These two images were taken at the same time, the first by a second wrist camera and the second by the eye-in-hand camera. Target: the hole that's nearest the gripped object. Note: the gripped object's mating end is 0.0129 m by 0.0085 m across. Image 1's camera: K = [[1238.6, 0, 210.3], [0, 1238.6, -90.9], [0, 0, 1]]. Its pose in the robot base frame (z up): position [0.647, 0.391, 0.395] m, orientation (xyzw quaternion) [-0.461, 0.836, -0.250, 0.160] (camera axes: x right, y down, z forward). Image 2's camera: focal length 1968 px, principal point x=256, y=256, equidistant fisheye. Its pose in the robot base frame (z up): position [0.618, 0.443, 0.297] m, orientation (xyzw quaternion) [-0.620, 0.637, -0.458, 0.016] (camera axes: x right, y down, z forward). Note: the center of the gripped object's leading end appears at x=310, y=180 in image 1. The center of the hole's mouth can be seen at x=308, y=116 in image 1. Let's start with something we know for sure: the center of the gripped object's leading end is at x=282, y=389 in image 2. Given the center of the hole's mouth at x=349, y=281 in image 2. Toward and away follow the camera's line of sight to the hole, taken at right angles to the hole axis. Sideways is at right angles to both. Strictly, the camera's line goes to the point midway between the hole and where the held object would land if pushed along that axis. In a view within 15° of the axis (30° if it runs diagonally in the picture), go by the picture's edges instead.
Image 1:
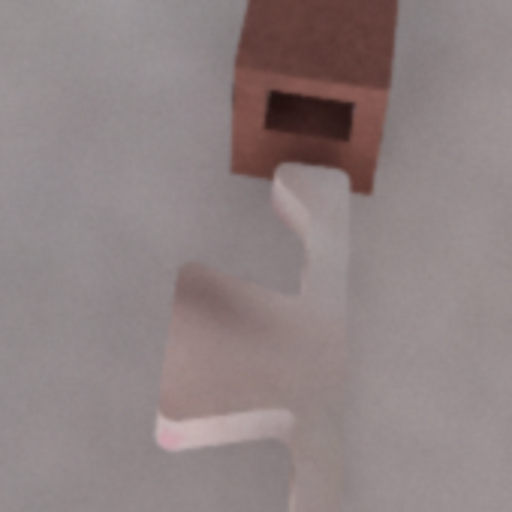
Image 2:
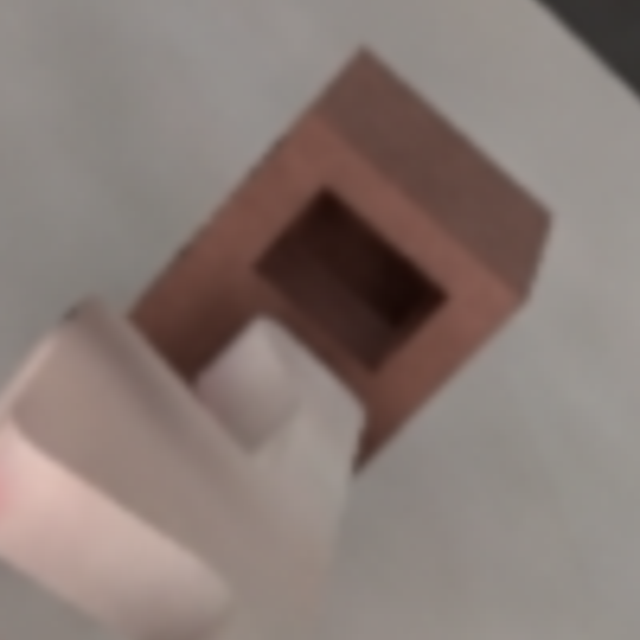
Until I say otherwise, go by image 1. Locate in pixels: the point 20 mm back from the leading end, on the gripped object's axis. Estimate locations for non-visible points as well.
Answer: x=304, y=279
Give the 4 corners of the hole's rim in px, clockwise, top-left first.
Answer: x=265, y=89, x=355, y=102, x=349, y=142, x=263, y=128
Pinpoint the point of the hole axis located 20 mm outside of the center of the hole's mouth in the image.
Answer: x=293, y=213
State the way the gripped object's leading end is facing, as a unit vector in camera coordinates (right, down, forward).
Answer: [0.10, -0.63, 0.77]
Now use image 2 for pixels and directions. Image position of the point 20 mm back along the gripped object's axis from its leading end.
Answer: x=251, y=481
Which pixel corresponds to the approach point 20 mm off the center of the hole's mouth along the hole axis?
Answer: x=304, y=358
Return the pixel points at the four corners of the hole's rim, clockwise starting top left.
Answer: x=324, y=183, x=451, y=296, x=373, y=376, x=249, y=266
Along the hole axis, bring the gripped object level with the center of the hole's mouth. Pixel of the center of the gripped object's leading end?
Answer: x=297, y=363
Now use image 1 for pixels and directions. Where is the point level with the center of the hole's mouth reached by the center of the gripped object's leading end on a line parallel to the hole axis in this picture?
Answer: x=314, y=151
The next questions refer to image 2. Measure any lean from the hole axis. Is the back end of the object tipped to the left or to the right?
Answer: right
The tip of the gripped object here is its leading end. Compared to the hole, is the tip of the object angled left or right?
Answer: Left.
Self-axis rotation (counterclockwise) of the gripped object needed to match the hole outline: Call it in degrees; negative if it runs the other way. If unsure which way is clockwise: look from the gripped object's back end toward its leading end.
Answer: 3
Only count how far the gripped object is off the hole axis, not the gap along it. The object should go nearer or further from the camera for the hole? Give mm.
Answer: Nearer, 10 mm.
